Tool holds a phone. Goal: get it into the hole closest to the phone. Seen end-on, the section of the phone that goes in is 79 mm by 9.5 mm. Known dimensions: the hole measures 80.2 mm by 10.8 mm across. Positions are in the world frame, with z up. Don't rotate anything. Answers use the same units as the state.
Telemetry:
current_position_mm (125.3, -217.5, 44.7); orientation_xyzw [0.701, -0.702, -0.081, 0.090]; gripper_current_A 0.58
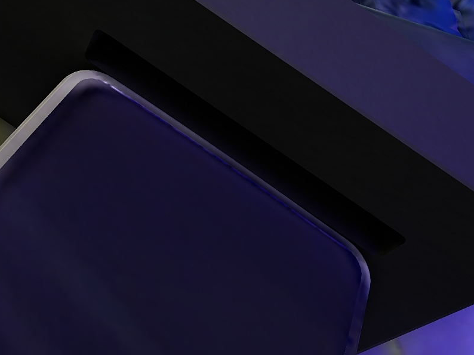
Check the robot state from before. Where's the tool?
(125.3, -217.5, 44.7)

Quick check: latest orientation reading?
[0.701, -0.702, -0.081, 0.090]
